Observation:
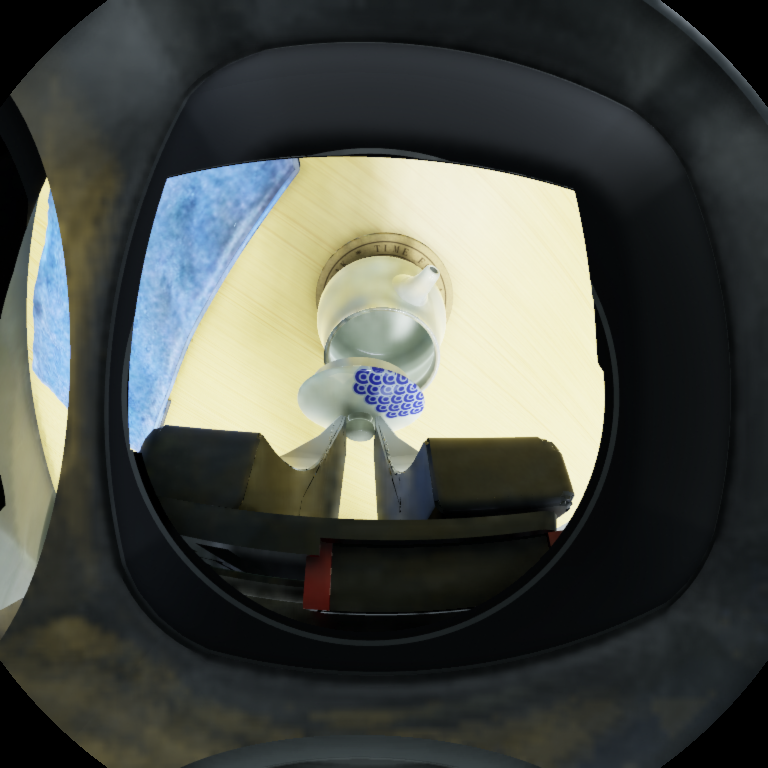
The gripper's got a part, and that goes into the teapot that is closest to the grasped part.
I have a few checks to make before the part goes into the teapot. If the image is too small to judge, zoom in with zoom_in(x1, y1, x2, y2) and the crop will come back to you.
zoom_in(250, 210, 520, 480)
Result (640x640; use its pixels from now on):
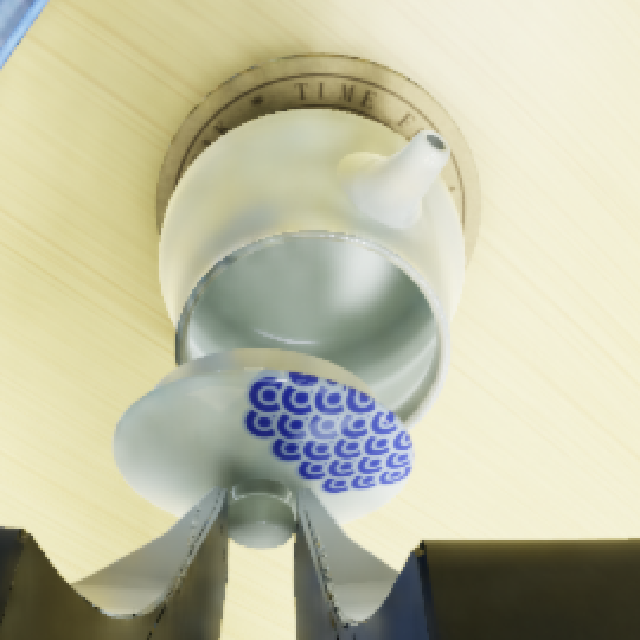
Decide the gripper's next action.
Tilt the part's back end 18° nearer to the camera, pivoting on its leading end. Move the part 10 mm to the right and 8 mm nearer to the camera. Then push it straight in.
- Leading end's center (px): (264, 420)
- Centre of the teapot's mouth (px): (312, 359)
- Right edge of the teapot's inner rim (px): (442, 364)
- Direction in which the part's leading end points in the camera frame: [0.00, -0.82, 0.58]
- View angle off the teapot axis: 33°
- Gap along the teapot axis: 12 mm
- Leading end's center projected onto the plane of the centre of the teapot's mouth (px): (266, 389)
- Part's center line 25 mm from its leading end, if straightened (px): (259, 499)
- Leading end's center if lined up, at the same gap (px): (313, 390)
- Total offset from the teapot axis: 13 mm
